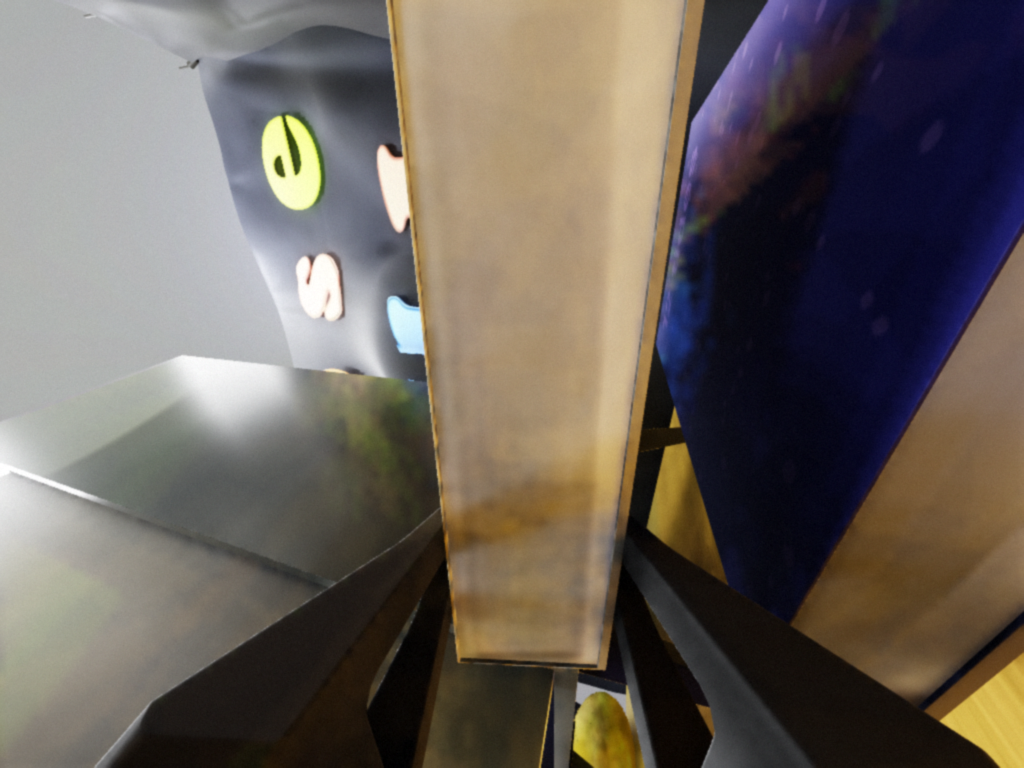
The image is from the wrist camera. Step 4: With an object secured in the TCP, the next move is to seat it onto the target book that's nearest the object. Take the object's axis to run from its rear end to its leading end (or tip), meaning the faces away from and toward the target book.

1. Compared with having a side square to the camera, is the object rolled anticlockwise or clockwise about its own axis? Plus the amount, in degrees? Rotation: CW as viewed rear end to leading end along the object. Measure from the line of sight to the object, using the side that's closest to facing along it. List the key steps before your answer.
Across its leading end, its midline runs from [561, 443] to [576, 153]
Square to the camera, that would run from [563, 452] to [572, 163]
So it's rolled about 8° clockwise
So: clockwise, 8 degrees
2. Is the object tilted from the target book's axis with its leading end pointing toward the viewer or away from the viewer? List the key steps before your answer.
Leading end at [567, 320]
30 mm back along its center line: [518, 320]
If it were straight, that would be at [520, 319]
The difference has a component of 3.7 px toward the viewer
At about 0.47 px/mm, that's 3.7 / 0.47 = 7.9 mm
Its rear end leans asin(7.9 / 30) = 15° that way, so its leading end points away from the viewer
So: away
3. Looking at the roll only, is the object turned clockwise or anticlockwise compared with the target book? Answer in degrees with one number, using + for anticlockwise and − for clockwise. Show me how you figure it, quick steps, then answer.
Across its leading end, its midline runs from [561, 443] to [576, 153]
Matched to the target book, that would run from [560, 436] to [578, 148]
So it's rolled about 6° anticlockwise
So: 6
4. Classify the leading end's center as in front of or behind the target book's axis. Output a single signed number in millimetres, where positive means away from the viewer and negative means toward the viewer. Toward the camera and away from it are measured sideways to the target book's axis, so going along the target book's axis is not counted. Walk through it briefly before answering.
Leading end at [567, 320], target book at [707, 260]
Gap along the axis ≈ 69.7 mm
Pushed straight on, it lands at [696, 324]
Its miss has a component of 0.3 px away from the viewer
Scale that way ≈ 0.47 px/mm
Offset = 0.3 / 0.47 = 0.6 mm
So: 0.6
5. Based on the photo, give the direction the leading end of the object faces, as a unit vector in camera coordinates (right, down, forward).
[1.00, 0.01, -0.05]
